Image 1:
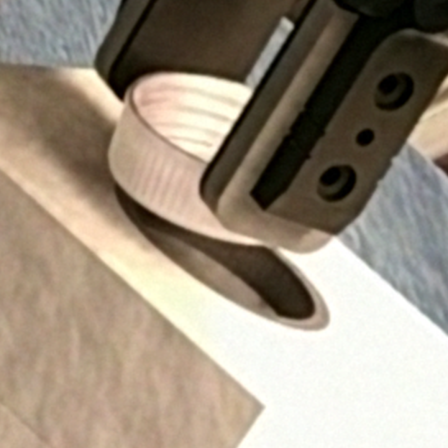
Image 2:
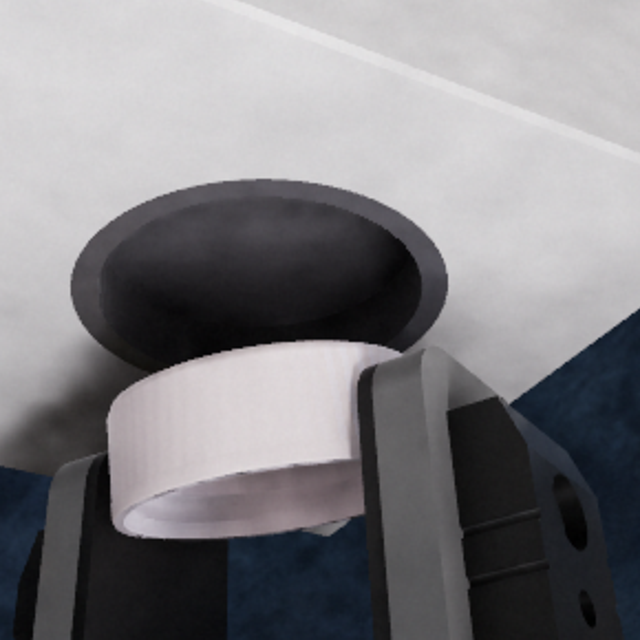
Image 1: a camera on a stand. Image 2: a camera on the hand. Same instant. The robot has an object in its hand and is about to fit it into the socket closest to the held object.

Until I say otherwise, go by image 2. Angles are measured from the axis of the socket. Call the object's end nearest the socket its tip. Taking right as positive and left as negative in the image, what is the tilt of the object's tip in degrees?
-7°
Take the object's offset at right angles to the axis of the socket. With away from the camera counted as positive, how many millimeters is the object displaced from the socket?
7.0 mm
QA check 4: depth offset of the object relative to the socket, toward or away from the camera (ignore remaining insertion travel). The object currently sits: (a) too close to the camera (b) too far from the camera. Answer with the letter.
b
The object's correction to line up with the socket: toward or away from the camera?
Toward
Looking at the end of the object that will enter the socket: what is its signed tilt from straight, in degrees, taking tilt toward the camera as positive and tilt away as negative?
13°
